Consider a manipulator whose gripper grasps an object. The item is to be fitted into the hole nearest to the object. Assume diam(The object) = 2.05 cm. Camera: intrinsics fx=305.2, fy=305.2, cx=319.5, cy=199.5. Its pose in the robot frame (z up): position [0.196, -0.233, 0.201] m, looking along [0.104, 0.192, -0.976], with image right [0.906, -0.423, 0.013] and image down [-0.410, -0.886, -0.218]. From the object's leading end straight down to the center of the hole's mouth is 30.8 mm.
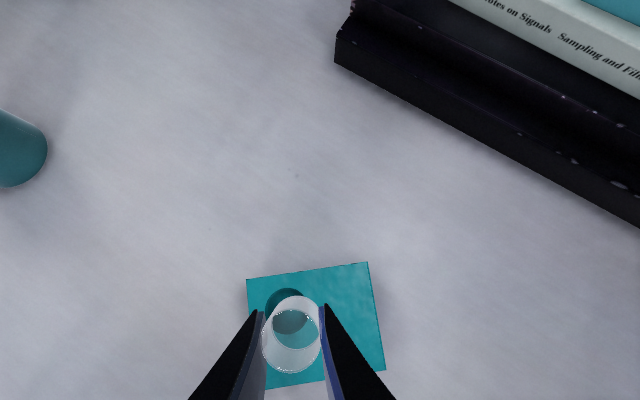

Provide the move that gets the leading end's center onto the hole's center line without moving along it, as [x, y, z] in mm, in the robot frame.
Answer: [-5.9, 3.3, 0.0]

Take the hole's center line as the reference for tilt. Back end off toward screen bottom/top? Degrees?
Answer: Toward screen bottom, 3°

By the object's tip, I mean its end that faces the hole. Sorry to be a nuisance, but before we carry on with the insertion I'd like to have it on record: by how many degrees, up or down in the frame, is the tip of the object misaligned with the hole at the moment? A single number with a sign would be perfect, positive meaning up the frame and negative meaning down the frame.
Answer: +3°

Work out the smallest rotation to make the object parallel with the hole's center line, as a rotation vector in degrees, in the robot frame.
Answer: [-2, 2, 0]

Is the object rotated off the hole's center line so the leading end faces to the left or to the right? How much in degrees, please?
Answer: 1° right

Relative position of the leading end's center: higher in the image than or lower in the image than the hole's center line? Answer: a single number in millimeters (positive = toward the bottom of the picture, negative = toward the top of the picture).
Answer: +0.5

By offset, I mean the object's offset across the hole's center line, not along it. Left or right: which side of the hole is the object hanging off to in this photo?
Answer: right

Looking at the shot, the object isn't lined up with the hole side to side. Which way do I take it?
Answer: Left

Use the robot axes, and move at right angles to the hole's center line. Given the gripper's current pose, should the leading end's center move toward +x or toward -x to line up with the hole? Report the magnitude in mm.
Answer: 5.9 mm -x

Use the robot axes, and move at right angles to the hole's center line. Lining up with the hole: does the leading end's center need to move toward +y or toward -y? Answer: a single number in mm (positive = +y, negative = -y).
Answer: +3.3

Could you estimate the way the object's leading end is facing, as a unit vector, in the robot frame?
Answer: [0.04, 0.04, -1.00]
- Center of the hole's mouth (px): [286, 310]
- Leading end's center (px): [296, 322]
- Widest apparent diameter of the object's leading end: 55 px
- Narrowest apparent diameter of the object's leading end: 52 px
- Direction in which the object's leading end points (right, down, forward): [0.00, 0.17, 0.99]
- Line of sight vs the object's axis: 13°
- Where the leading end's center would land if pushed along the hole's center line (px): [300, 311]
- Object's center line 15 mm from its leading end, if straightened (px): [294, 330]
